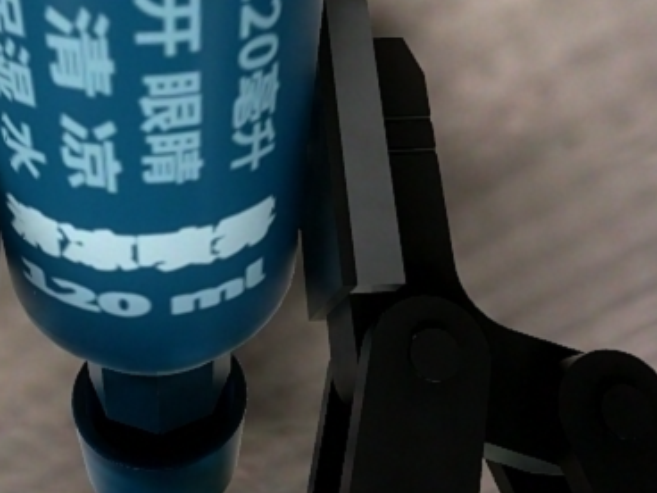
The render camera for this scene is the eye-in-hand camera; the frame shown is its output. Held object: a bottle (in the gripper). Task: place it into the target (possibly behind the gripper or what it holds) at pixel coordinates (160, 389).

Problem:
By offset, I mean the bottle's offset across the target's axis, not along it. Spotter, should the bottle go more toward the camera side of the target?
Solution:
Yes
